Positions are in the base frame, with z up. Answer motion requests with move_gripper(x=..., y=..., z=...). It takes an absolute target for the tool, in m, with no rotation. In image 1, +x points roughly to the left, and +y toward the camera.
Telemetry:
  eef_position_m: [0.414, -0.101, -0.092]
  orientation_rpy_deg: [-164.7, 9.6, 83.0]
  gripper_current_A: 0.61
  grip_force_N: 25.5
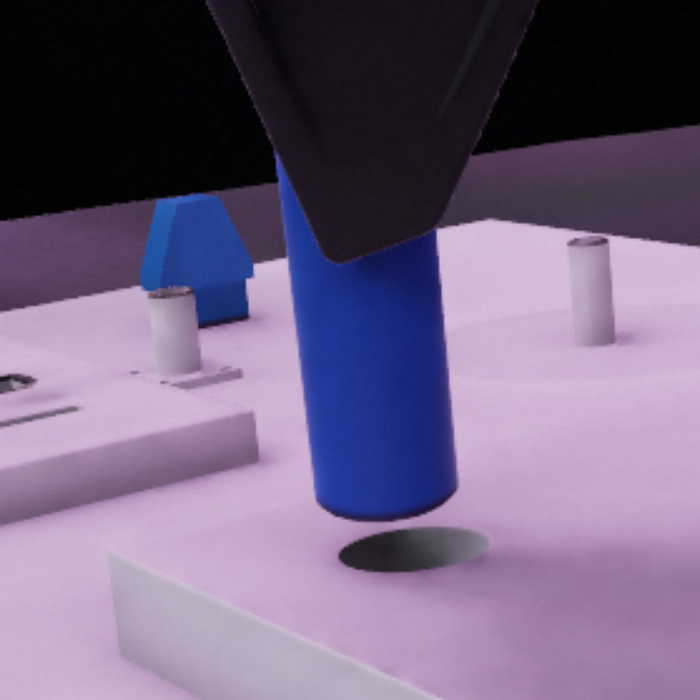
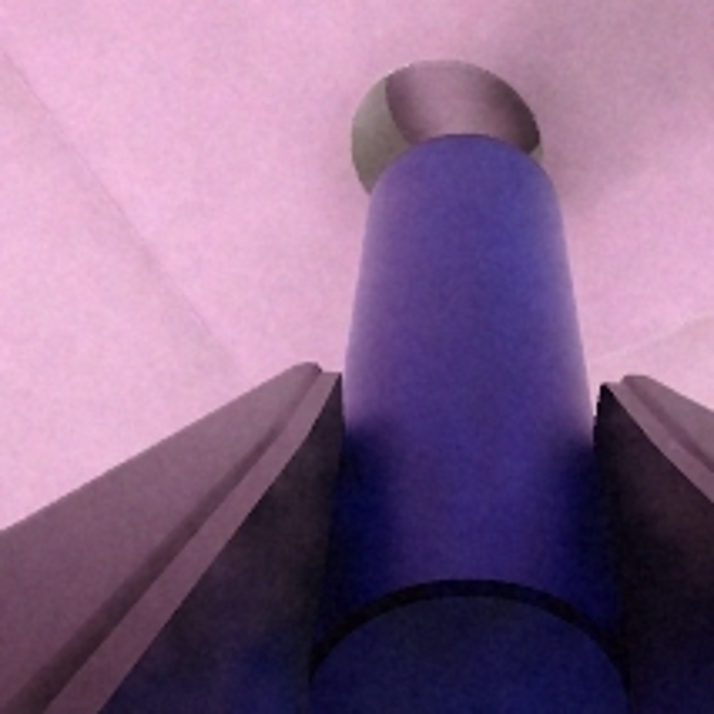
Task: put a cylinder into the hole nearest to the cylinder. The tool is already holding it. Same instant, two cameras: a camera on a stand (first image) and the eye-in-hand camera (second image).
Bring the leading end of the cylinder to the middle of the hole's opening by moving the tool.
move_gripper(x=0.411, y=-0.104, z=-0.099)
